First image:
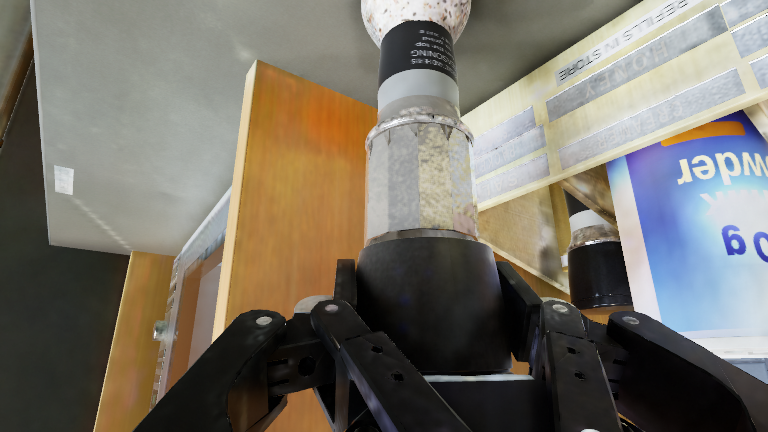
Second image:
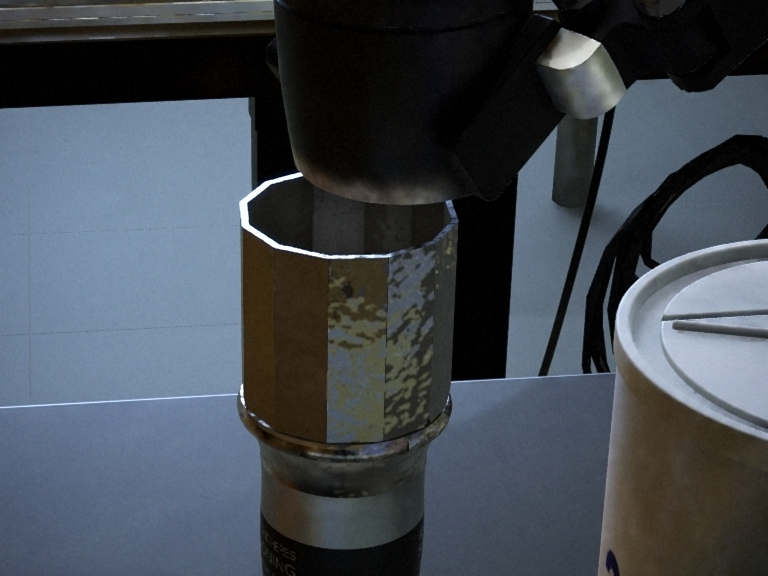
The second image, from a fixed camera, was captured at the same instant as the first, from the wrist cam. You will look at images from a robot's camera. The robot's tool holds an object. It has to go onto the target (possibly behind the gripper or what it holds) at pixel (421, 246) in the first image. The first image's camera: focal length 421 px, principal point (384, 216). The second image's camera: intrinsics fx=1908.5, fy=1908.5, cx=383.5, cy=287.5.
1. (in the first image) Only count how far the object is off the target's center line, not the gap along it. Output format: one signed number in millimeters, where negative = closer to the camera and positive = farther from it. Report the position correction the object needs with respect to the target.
18.3
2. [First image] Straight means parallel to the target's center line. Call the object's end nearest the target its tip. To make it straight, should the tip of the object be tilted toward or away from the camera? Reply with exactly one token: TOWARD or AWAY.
AWAY
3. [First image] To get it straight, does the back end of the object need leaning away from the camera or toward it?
Toward the camera
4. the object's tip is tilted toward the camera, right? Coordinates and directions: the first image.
yes
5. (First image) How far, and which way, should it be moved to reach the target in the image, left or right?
1.1 mm left
